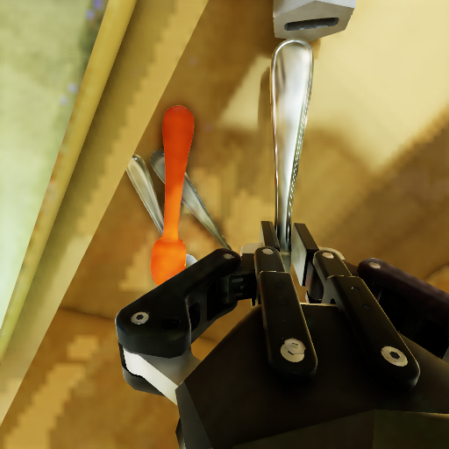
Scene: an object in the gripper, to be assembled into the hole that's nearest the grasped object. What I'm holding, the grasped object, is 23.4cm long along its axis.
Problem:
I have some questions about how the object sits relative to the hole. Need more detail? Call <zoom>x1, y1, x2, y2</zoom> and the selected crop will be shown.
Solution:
<zoom>199, 0, 449, 250</zoom>
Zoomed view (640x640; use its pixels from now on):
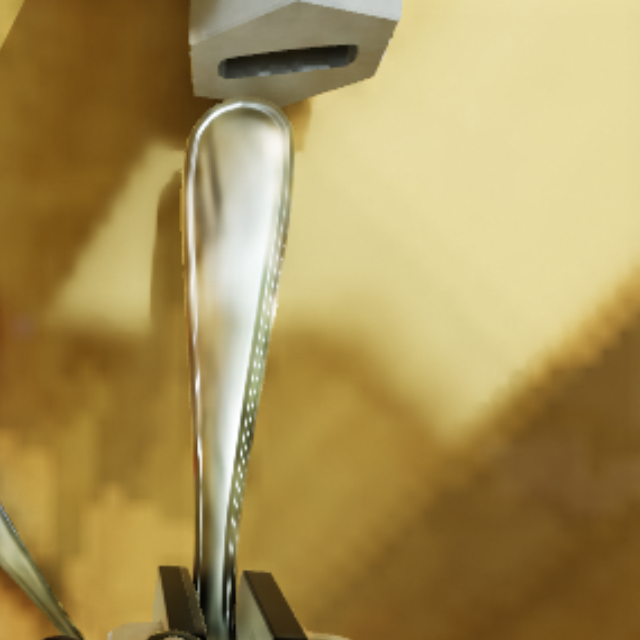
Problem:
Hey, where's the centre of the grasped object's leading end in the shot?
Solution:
[241, 101]
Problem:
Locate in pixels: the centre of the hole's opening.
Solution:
[286, 62]
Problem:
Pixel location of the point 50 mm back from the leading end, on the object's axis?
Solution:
[227, 355]
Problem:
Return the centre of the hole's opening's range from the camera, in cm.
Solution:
17.1 cm
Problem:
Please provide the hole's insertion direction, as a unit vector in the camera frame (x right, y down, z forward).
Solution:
[-0.01, -0.98, -0.21]
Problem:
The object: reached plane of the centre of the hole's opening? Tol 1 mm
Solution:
no
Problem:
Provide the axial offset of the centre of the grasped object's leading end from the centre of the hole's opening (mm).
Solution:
3 mm
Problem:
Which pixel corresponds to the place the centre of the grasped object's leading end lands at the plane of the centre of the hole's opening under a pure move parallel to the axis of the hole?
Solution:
[242, 84]
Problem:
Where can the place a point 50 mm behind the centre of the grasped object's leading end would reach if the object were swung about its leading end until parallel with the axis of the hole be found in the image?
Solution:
[230, 355]
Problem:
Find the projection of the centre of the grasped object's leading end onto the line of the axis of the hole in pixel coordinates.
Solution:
[285, 80]
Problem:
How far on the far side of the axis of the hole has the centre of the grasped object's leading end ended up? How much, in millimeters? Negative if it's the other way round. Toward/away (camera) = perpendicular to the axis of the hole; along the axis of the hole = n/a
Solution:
+7
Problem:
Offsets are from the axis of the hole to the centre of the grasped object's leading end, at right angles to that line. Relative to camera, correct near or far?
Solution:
Near
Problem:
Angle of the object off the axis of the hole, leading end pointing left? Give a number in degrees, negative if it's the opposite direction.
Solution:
-0.9
